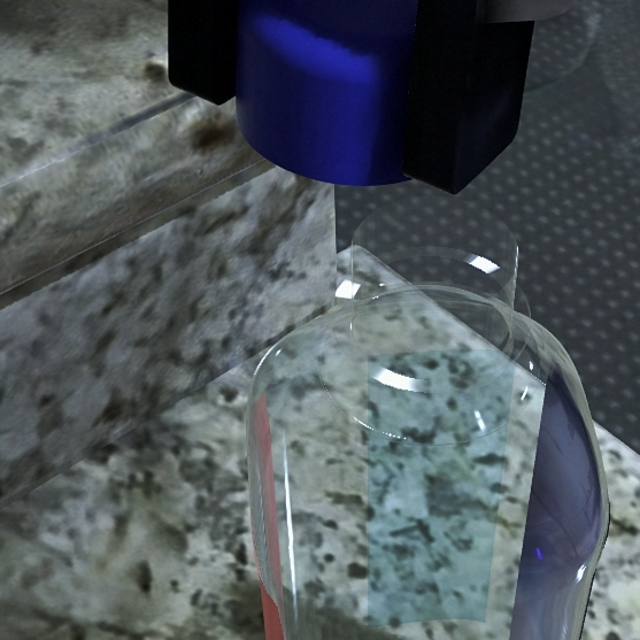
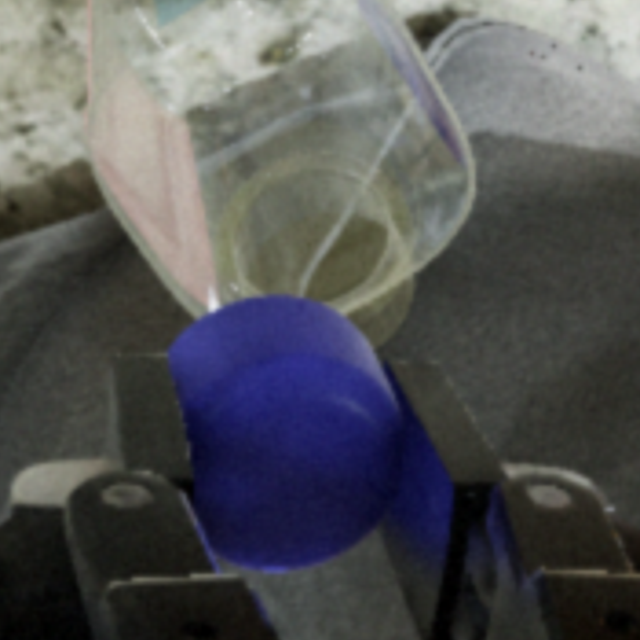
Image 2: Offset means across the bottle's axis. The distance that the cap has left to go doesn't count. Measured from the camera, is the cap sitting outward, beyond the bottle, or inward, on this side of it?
Outward
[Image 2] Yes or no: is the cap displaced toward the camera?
No
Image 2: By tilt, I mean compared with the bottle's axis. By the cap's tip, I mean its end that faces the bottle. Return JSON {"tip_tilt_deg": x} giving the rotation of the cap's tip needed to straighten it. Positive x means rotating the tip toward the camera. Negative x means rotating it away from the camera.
{"tip_tilt_deg": 3}
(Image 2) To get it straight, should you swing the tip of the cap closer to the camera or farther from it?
closer
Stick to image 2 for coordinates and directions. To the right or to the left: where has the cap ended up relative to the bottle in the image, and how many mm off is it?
To the left, 12.4 mm
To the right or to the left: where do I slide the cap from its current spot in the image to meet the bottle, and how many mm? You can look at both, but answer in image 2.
To the right, 12.4 mm
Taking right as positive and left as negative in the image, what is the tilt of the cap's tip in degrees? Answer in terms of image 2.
-3°
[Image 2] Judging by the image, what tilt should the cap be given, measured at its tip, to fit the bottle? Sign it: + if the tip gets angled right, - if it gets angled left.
3°
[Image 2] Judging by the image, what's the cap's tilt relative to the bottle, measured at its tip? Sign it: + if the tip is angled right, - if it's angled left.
-3°
